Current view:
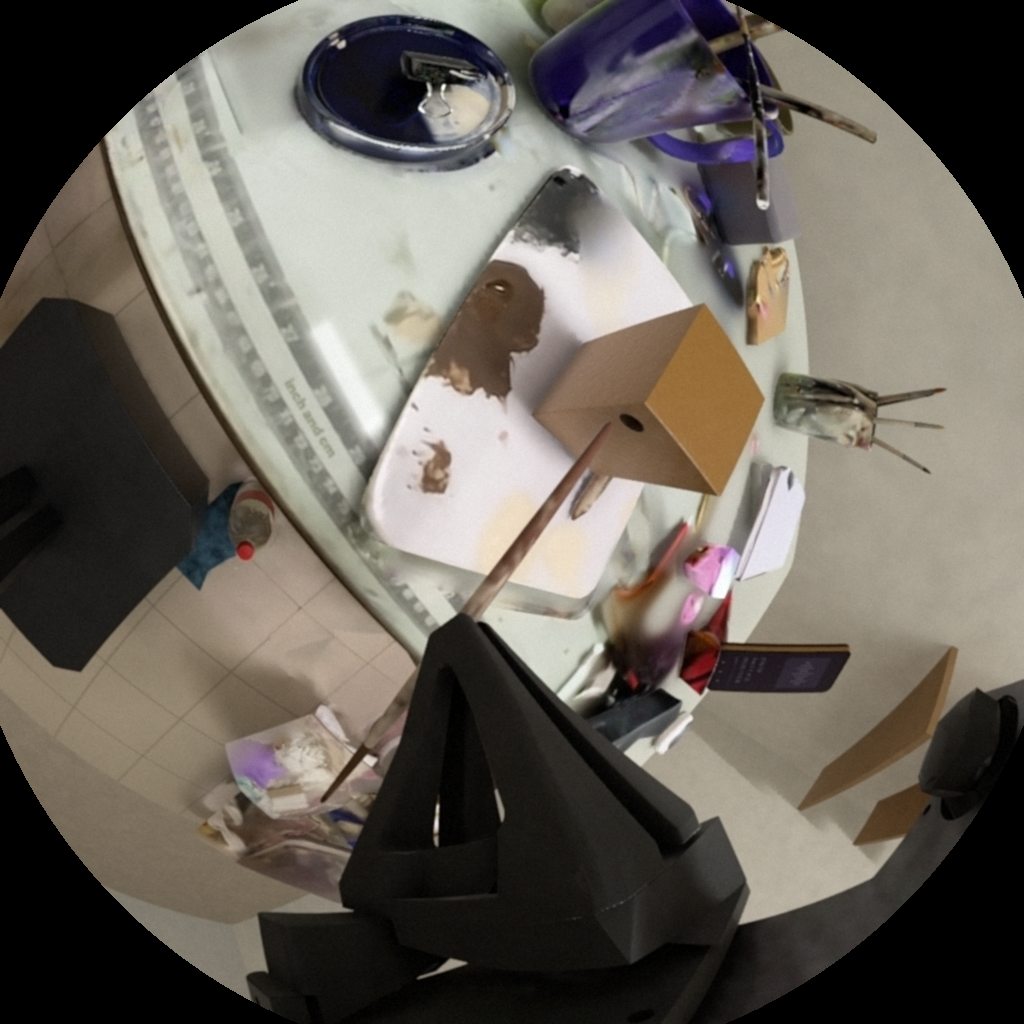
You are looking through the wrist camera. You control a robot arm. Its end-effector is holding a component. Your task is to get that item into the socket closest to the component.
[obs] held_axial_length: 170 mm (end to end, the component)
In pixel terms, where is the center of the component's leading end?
(611, 423)
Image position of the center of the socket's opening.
(631, 423)
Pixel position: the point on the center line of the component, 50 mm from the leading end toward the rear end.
(509, 562)
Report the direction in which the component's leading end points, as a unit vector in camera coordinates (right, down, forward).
[0.60, -0.80, 0.03]
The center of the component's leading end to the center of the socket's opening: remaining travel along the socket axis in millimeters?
3.7 mm
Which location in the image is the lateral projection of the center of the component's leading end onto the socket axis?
(625, 432)
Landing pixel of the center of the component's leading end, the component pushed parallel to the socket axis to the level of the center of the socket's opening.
(617, 413)
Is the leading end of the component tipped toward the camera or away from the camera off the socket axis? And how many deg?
Toward, 2°
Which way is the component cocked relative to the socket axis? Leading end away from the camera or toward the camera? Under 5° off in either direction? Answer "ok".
ok
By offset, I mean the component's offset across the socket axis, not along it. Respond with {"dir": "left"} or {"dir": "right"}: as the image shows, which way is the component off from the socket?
{"dir": "left"}
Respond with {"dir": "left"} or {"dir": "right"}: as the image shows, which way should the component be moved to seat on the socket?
{"dir": "right"}
